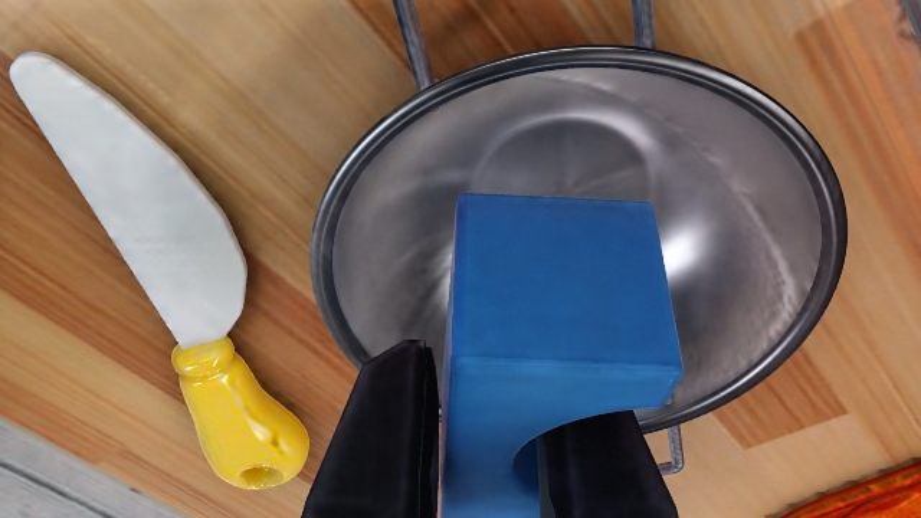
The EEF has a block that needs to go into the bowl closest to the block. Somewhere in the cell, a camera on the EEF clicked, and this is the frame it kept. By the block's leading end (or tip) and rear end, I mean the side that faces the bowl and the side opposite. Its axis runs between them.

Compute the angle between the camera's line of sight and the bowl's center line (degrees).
44
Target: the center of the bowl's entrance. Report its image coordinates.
(571, 290)
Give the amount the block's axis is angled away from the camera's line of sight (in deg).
56
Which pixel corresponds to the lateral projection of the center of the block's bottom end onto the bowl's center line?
(574, 313)
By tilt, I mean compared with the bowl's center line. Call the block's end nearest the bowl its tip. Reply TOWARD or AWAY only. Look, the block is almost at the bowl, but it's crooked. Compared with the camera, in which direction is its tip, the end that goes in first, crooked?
TOWARD
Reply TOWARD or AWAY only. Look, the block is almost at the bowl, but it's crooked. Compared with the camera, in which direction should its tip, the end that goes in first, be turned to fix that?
AWAY
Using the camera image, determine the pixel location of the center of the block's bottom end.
(532, 304)
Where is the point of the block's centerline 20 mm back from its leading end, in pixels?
(536, 406)
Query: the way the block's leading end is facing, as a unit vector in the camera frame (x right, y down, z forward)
[0.02, -0.79, 0.61]
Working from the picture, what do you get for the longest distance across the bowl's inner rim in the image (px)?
503
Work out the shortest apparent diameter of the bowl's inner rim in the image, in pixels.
363
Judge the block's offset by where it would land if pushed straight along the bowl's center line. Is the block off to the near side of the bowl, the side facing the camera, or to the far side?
near
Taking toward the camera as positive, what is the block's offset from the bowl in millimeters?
3.1 mm
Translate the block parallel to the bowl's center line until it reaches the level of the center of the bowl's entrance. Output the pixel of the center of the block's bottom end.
(531, 281)
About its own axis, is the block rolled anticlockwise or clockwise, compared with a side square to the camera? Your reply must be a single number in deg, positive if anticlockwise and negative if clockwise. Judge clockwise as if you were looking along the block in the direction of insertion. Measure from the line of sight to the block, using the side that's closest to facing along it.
-9
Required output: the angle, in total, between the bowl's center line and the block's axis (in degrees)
10
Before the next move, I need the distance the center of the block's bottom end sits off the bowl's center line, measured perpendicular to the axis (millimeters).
7.9
